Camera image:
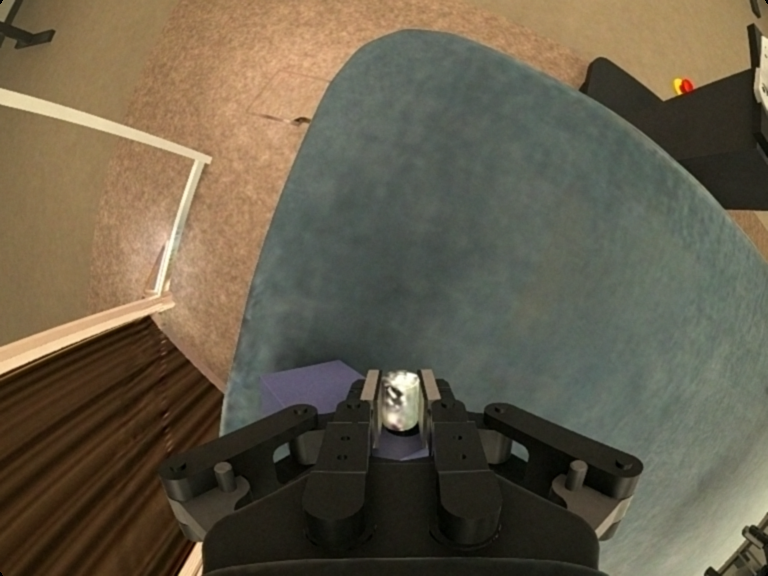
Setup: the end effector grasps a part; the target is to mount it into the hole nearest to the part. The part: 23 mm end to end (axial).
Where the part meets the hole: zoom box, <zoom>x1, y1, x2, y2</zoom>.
<zoom>350, 340, 450, 440</zoom>
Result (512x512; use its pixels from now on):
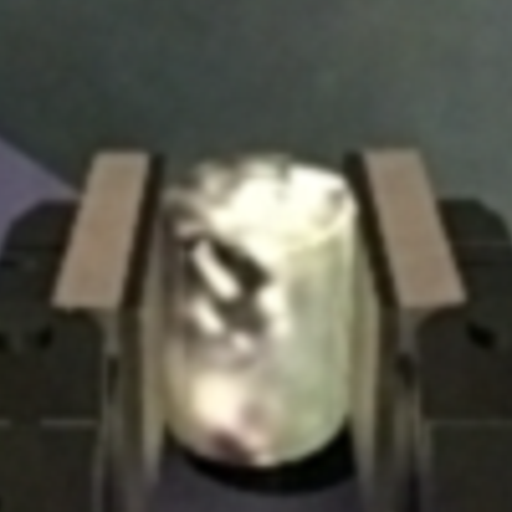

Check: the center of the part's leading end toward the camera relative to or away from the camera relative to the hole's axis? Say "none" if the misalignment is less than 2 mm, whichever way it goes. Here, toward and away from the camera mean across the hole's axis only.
none

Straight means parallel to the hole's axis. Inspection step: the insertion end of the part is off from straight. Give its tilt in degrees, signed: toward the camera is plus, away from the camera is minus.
-5°

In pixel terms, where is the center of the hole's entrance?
(275, 438)

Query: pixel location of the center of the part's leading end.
(256, 408)

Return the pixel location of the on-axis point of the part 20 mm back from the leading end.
(258, 228)

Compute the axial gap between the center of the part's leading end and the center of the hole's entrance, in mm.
3.8 mm

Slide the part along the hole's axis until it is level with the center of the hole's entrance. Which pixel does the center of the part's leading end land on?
(252, 442)

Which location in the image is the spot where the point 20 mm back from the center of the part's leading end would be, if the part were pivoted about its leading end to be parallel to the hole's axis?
(274, 218)
